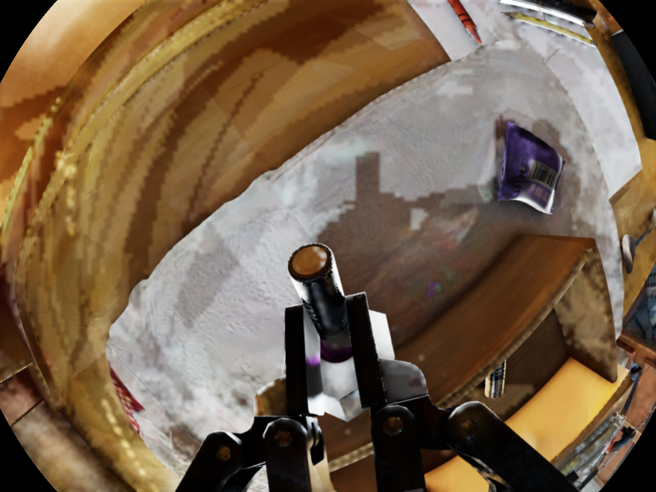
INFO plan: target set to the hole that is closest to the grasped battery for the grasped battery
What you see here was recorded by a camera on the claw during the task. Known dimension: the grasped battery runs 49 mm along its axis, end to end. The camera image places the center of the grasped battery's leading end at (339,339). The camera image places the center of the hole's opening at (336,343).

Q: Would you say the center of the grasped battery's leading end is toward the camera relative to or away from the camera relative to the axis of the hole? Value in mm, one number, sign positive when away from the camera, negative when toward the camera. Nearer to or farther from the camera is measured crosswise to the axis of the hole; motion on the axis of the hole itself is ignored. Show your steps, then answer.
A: Leading end at (339,339), hole at (336,343)
Gap along the axis ≈ 1.5 mm
Pushed straight in, it lands at (339,341)
Its miss has a component of 1.3 px away from the camera
Scale that way ≈ 1.9 px/mm
Offset = 1.3 / 1.9 = 0.7 mm
Answer: +0.7
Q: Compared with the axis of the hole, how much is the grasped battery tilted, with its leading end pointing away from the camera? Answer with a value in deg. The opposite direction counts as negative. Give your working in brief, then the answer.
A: If it were straight, the grasped battery would be seen about 36° from end-on
It's seen about 26° from end-on
Its tail end leans 36 - 26 = 10° toward the camera, so its leading end points away from the camera
Answer: +10
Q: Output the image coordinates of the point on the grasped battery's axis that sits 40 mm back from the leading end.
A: (321,281)
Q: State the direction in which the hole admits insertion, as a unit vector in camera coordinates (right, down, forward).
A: [0.17, 0.82, 0.55]
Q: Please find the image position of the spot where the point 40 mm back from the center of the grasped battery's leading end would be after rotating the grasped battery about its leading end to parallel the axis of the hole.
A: (321,266)
